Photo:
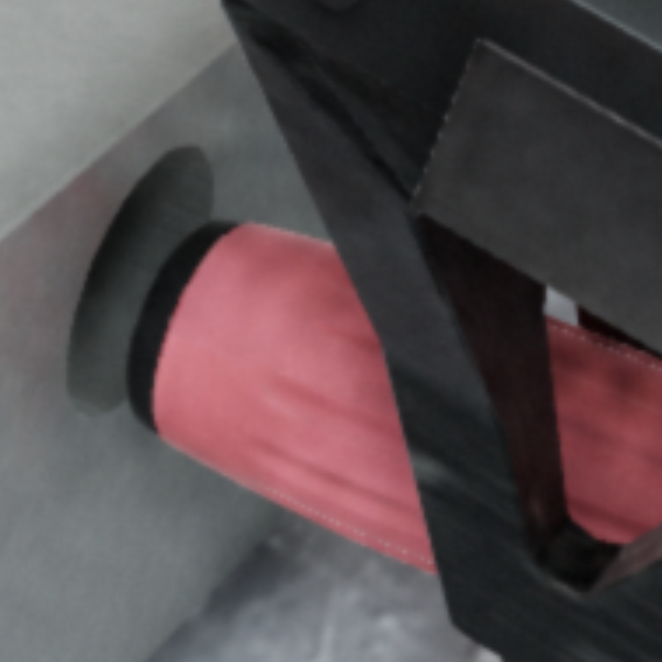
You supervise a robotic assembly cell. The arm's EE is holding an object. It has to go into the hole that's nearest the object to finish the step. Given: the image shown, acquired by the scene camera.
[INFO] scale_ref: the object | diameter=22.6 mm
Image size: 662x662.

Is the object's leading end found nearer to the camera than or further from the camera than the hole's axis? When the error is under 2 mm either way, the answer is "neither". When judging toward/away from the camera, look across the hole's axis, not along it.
neither

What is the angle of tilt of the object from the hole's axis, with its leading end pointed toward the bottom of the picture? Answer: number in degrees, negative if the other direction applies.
+0.9

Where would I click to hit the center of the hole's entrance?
(141, 281)

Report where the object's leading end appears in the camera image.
(163, 314)

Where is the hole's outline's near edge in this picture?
(92, 261)

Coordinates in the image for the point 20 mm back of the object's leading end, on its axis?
(379, 400)

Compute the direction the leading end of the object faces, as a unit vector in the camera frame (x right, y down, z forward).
[-0.86, -0.34, 0.39]

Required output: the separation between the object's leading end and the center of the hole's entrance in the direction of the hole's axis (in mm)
2.5

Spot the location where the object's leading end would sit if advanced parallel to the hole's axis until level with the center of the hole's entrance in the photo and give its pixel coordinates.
(137, 303)

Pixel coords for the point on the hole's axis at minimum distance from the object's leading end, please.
(167, 292)
